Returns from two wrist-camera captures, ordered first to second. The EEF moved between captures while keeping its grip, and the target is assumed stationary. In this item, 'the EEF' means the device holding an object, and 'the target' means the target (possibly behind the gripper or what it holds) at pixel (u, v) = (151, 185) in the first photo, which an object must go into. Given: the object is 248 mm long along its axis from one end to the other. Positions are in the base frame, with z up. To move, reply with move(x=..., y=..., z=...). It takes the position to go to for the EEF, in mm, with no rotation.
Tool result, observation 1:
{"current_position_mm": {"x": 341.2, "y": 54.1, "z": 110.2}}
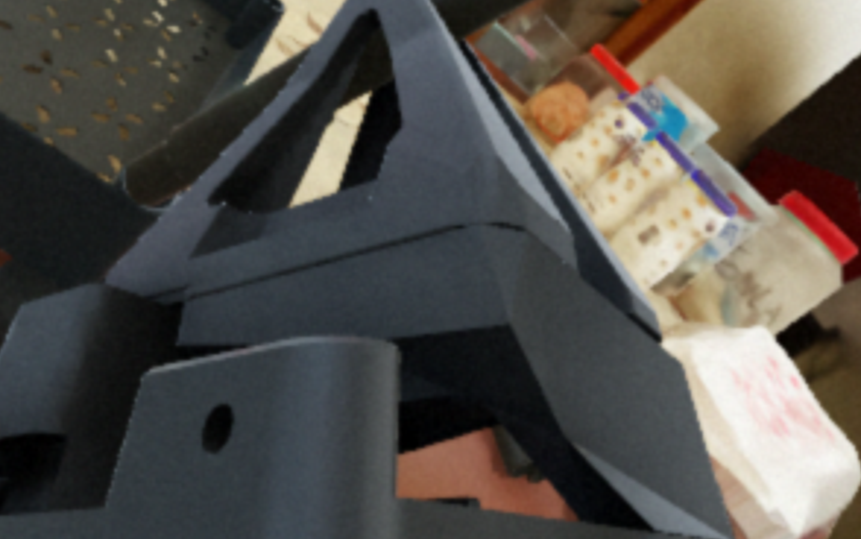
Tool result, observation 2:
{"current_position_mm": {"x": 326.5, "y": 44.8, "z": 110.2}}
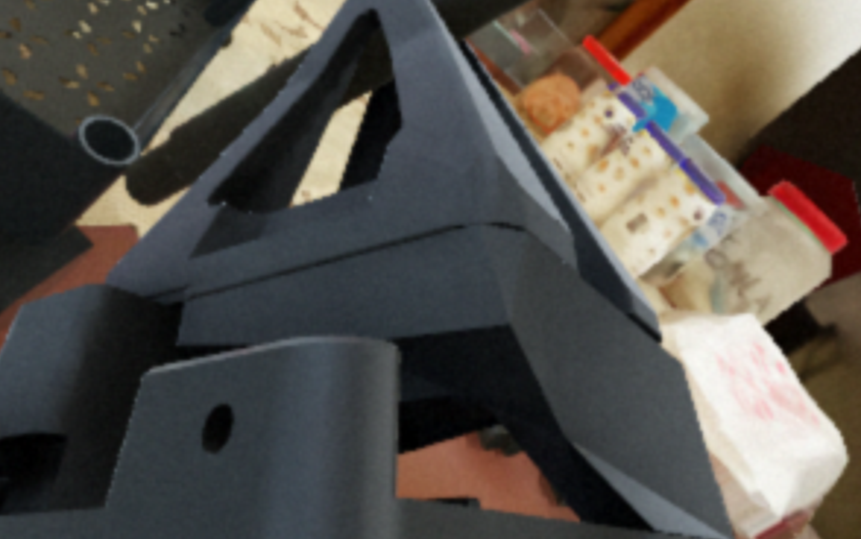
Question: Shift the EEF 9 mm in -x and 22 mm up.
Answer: move(x=317.5, y=44.8, z=132.2)

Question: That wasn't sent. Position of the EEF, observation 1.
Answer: {"x": 341.2, "y": 54.1, "z": 110.2}
